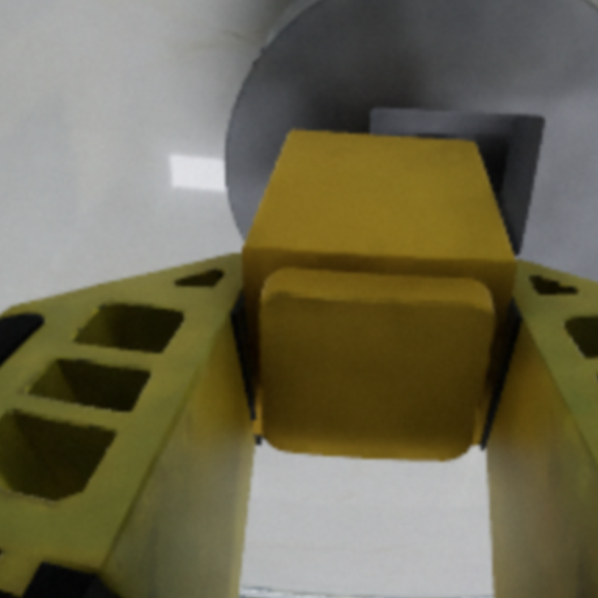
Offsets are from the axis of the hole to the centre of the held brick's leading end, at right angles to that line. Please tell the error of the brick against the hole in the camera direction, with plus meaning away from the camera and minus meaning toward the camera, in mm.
-4.1 mm

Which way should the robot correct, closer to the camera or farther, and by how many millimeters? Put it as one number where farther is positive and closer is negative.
+4.1 mm

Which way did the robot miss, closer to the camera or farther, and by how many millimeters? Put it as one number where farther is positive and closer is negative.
-4.1 mm

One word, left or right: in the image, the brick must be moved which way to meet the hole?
right

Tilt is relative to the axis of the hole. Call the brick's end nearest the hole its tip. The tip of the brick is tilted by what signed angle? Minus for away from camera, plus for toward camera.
-6°

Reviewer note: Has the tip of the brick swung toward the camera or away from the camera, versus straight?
The tip has swung 6° away from the camera.

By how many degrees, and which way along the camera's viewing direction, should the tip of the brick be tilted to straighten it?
6° toward the camera
